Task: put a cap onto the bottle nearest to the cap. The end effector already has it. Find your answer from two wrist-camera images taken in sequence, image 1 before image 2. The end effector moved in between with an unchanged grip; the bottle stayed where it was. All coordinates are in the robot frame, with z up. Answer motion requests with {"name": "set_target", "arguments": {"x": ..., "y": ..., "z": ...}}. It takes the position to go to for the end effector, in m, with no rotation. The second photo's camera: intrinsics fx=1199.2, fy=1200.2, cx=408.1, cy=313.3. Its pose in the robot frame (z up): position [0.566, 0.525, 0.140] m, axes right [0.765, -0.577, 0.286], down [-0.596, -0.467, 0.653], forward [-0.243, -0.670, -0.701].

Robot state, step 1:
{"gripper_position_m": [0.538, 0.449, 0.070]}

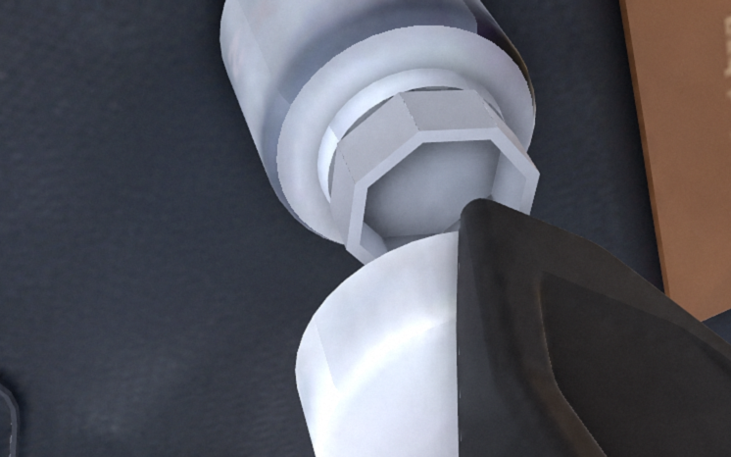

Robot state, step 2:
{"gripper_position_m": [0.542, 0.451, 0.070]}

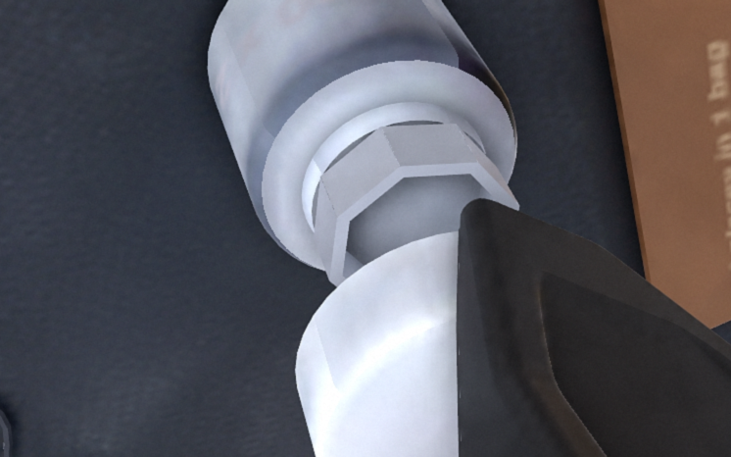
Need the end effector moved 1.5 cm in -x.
{"name": "set_target", "arguments": {"x": 0.527, "y": 0.451, "z": 0.070}}
